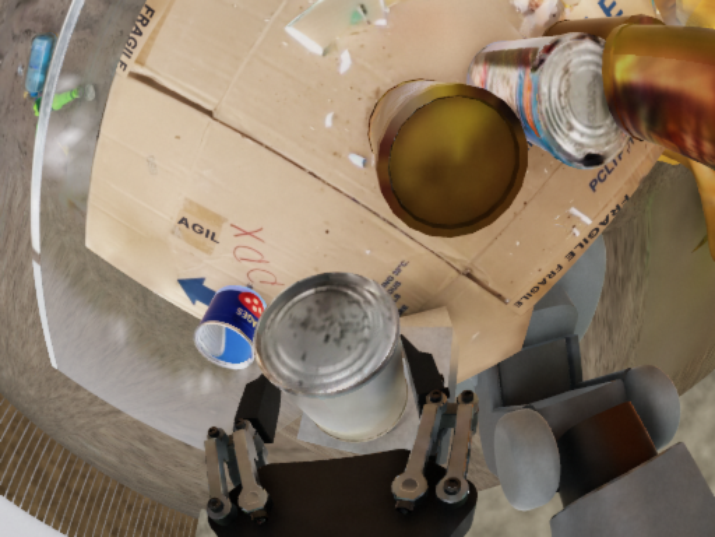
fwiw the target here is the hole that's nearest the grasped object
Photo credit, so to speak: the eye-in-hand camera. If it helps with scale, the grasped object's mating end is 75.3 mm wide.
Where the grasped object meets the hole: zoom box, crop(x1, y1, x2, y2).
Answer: crop(210, 260, 480, 530)
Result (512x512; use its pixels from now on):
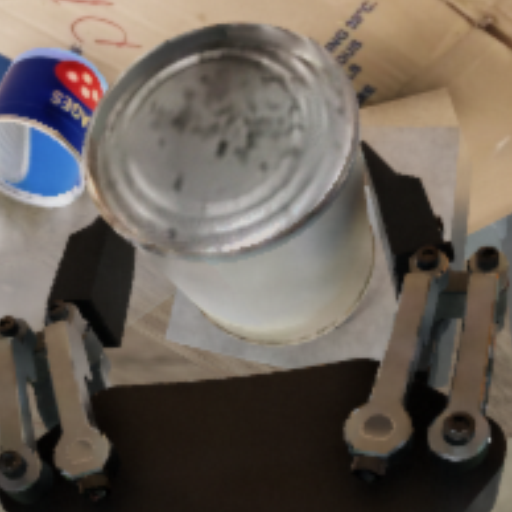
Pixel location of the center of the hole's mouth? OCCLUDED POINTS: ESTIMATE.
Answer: [306, 250]
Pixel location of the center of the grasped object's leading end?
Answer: [278, 255]
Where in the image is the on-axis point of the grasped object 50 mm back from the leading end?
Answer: [254, 202]
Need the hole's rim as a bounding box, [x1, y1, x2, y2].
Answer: [228, 169, 393, 335]
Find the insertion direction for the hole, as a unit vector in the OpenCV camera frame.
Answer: [0.38, 0.53, 0.76]
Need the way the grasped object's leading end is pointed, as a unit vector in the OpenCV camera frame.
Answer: [0.16, 0.68, 0.71]
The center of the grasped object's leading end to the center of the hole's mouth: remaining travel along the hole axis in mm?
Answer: Hard to tell at this size: about 12 to 40 mm. A closer look would settle it.
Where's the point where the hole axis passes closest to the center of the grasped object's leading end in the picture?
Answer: [281, 235]
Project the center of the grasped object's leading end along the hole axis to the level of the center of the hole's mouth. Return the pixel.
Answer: [305, 268]
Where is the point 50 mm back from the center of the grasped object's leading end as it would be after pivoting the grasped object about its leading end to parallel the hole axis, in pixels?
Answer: [219, 225]
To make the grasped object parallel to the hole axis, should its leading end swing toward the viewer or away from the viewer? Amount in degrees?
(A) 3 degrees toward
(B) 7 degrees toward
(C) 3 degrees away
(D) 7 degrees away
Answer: B
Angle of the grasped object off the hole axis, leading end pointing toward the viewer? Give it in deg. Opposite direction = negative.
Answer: -7
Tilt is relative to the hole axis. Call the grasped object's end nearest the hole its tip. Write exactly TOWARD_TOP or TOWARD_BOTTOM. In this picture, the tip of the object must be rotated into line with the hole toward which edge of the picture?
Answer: TOWARD_TOP
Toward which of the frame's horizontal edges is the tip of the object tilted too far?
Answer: Toward the bottom edge
